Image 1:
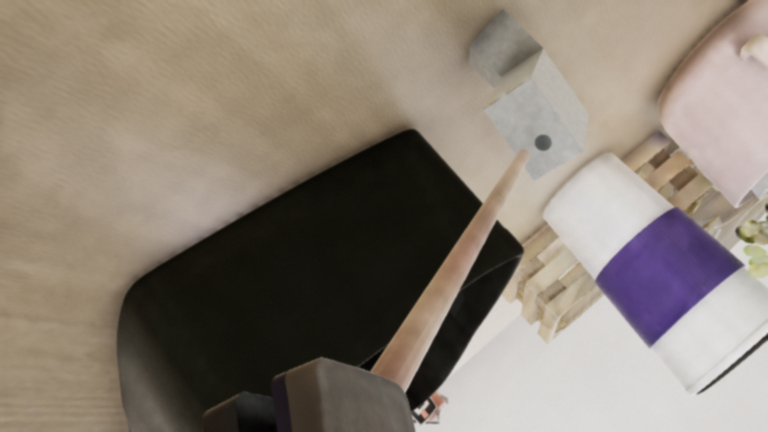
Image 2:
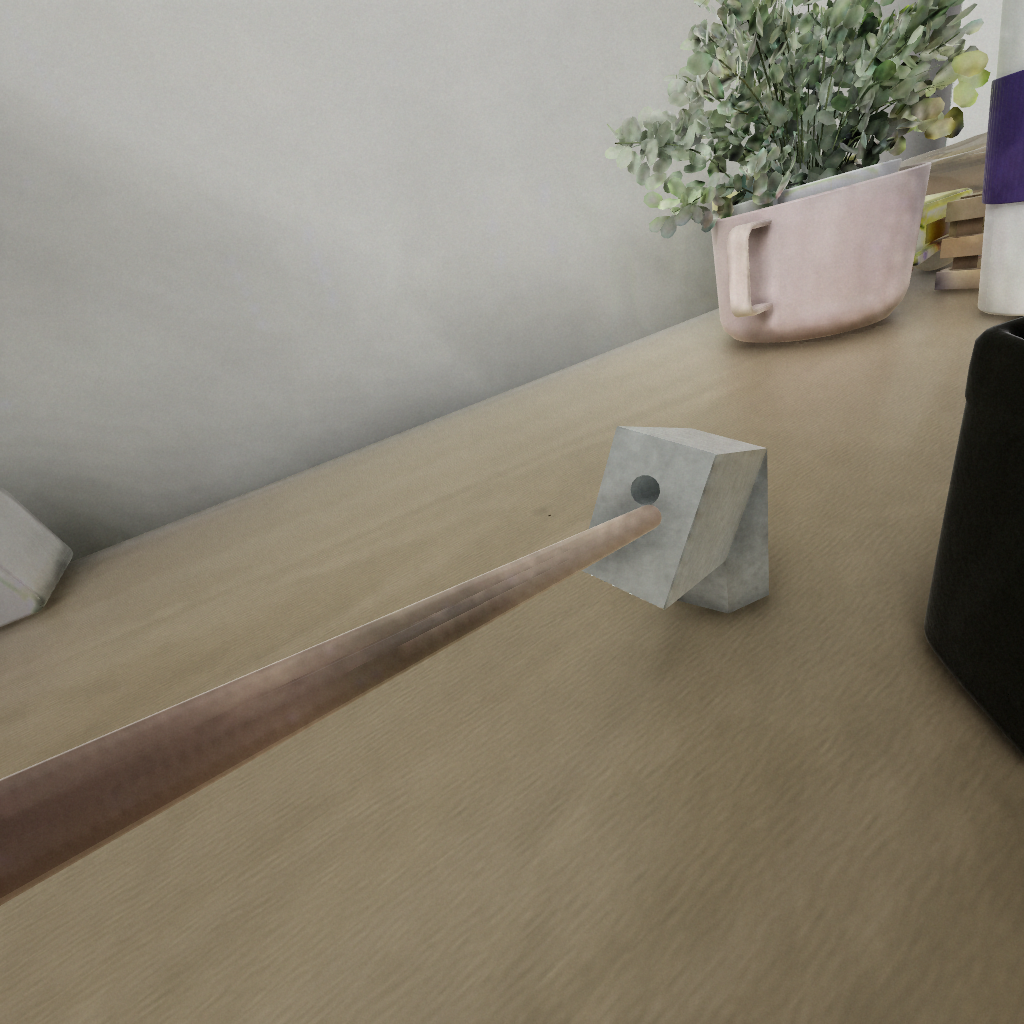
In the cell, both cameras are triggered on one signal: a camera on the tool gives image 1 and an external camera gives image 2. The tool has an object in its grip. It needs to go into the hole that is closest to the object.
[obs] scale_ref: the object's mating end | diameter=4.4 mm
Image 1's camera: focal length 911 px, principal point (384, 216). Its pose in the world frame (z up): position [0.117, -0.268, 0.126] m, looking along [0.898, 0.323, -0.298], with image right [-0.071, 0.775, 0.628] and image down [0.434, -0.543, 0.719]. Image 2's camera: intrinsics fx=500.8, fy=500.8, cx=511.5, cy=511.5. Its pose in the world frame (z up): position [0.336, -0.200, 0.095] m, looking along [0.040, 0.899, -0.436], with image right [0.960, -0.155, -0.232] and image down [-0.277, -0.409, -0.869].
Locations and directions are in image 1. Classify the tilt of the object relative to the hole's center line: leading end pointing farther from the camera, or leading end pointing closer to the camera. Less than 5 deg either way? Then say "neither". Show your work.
Leading end at (523, 154)
50 mm back along its center line: (497, 199)
If it were straight, that would be at (503, 212)
The difference has a component of 10.4 px closer to the camera
At about 3.53 px/mm, that's 10.4 / 3.53 = 2.9 mm
Its back end leans asin(2.9 / 50) = 3° that way, so its leading end points farther from the camera
Answer: neither
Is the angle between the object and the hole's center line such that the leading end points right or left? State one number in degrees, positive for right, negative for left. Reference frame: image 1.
3
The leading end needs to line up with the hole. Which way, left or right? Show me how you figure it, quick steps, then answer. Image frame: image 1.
Leading end at (523, 154), hole at (543, 142)
Gap along the axis ≈ 8.4 mm
Pushed straight in, it lands at (526, 146)
Its miss has a component of 14.7 px left
Scale that way ≈ 3.15 px/mm
Offset = 14.7 / 3.15 = 4.7 mm
Answer: Right
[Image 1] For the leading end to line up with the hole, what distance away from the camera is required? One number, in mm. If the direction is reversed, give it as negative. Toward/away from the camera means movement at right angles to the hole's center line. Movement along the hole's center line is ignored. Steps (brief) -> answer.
Image 1: leading end at (523, 154), hole at (543, 142)
Image 2: leading end at (651, 515), hole at (645, 490)
Let g be the gap along the axis, d the offset away from image 1's camera, and s the offset to the right in image 1
s ≈ -4.7 mm
In image 1 it looks 5.1 mm out along the axis: 0.3 g + 0.95 d + 0.02 s = 5.1
In image 2 it looks 0.0 mm out along the axis: 0.37 g - 0.92 d + 0.12 s = 0.0
Solving: g = 8.5 mm, d = 2.8 mm
Answer: -2.8
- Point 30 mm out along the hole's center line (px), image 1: (534, 173)
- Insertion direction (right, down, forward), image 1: [0.24, -0.36, 0.90]
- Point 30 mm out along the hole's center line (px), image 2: (558, 510)
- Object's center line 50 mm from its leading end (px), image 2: (414, 633)
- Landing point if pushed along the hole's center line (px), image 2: (669, 509)
